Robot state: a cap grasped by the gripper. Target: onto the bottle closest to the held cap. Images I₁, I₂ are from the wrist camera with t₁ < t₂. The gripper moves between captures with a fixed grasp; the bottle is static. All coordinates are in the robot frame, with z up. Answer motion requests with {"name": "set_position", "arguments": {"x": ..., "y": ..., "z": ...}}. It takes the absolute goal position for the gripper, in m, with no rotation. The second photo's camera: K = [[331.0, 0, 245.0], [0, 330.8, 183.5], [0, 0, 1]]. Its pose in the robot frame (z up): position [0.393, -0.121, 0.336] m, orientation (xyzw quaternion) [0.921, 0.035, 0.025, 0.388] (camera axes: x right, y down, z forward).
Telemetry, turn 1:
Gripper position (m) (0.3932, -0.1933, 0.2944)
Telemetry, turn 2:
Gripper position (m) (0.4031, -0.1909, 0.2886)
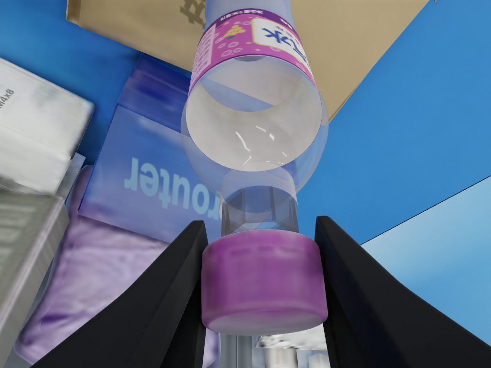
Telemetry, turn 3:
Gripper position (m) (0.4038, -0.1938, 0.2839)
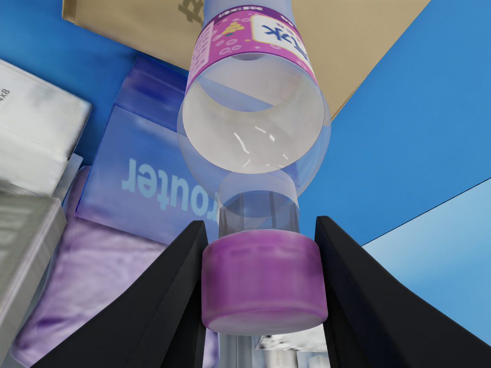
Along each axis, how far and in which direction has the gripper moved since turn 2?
(0.0007, -0.0029, -0.0047)
